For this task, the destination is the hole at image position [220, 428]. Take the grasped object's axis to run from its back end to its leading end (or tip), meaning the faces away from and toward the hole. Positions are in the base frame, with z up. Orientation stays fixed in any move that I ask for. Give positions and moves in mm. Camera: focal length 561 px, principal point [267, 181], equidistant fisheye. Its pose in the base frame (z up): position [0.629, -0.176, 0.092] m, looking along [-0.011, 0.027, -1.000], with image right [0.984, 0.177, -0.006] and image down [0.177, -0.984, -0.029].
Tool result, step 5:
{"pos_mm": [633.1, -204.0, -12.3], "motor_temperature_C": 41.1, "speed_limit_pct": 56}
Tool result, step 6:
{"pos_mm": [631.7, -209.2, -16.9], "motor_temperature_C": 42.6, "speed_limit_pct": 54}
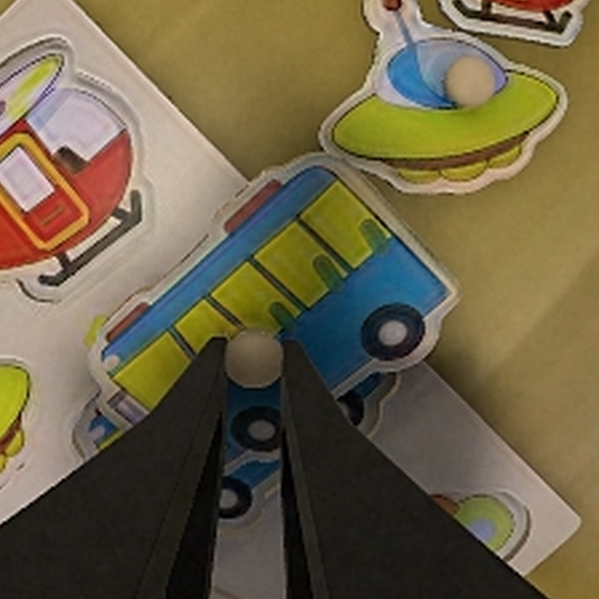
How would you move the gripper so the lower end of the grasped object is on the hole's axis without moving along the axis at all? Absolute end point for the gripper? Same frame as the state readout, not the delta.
[627.0, -235.5, -16.9]
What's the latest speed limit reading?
54%
